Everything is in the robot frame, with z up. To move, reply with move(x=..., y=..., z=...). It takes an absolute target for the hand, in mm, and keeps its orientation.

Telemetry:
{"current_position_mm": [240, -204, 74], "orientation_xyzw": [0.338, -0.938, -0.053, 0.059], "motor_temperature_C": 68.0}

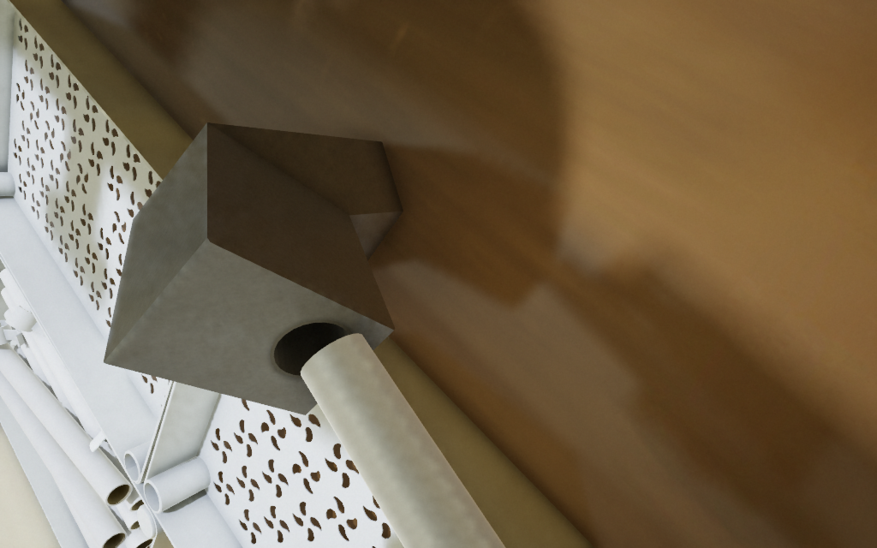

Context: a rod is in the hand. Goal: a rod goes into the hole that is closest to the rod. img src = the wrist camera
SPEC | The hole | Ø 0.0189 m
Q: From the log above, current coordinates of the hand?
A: [240, -204, 74]
